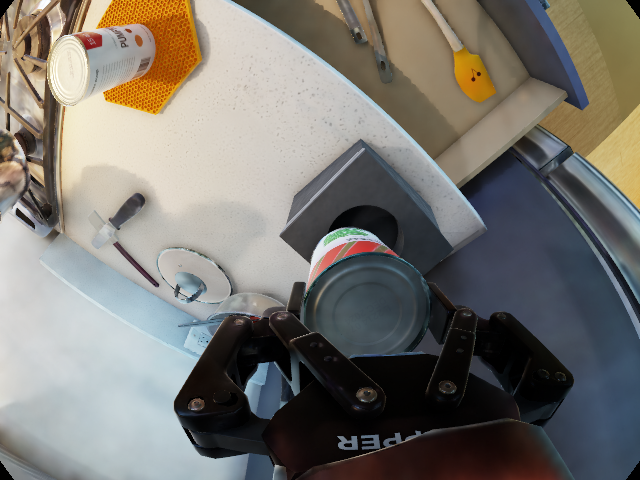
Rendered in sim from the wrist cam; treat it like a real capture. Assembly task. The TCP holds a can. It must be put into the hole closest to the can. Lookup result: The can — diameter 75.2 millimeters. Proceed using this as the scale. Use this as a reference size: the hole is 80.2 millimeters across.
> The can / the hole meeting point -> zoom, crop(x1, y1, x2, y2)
crop(210, 150, 490, 430)
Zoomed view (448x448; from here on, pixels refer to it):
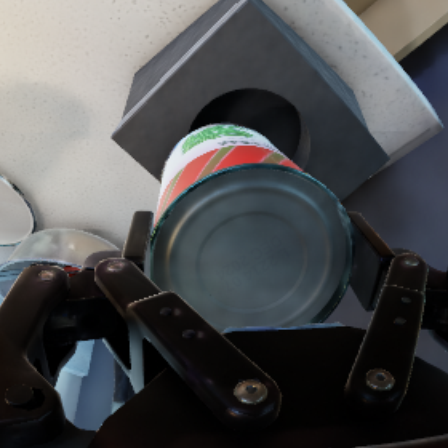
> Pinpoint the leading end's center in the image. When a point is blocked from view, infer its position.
[223, 185]
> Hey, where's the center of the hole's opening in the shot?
[248, 149]
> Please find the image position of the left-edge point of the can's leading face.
[161, 195]
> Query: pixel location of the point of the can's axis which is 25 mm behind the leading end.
[228, 197]
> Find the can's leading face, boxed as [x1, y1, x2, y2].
[160, 122, 285, 244]
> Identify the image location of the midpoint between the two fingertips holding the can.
[245, 226]
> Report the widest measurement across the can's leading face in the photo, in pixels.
126
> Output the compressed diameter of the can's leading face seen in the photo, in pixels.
120
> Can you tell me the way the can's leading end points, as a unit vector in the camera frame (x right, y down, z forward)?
[0.01, -0.17, 0.99]
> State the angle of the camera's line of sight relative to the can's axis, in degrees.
16
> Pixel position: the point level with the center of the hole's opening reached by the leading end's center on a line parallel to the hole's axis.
[222, 167]
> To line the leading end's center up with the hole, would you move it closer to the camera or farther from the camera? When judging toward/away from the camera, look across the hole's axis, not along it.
closer
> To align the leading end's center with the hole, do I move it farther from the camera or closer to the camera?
closer
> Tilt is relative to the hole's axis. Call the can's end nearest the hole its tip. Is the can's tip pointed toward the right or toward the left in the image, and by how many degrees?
Toward the left, 5°
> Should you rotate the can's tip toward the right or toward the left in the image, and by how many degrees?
Toward the right, 5°
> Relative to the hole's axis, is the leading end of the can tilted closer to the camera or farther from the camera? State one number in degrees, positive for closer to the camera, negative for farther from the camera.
-10
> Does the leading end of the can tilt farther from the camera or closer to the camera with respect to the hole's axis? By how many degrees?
10° farther
